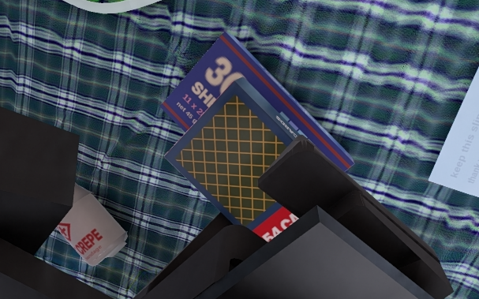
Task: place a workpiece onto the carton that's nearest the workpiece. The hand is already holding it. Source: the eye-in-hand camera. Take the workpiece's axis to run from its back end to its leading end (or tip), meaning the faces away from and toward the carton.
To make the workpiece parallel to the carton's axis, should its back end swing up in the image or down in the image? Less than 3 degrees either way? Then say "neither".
up
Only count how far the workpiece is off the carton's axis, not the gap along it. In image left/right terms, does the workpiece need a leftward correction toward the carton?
Yes
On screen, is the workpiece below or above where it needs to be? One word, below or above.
below
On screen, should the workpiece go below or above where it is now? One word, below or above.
above
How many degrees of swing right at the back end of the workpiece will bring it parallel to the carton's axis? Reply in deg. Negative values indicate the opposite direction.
3
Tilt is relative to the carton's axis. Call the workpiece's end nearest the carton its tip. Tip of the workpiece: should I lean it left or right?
Left.
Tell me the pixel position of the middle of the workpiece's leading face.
(264, 169)
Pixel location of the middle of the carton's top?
(253, 134)
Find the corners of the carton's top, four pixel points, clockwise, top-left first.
(224, 29), (355, 163), (279, 229), (158, 106)
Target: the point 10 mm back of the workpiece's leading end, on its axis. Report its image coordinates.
(260, 176)
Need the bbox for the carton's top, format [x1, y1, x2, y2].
[158, 29, 355, 229]
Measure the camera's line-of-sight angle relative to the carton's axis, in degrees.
14
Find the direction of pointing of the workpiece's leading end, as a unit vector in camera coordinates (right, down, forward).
[0.24, -0.33, 0.91]
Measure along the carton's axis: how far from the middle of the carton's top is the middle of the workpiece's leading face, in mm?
Hard to tell from nearly end-on: roughly 22 to 46 mm. A side view would settle it.
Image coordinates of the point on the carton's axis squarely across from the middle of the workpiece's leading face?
(243, 142)
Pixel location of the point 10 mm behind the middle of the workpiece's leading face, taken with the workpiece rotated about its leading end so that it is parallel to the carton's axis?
(261, 174)
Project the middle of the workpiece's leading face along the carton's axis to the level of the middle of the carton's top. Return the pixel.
(271, 158)
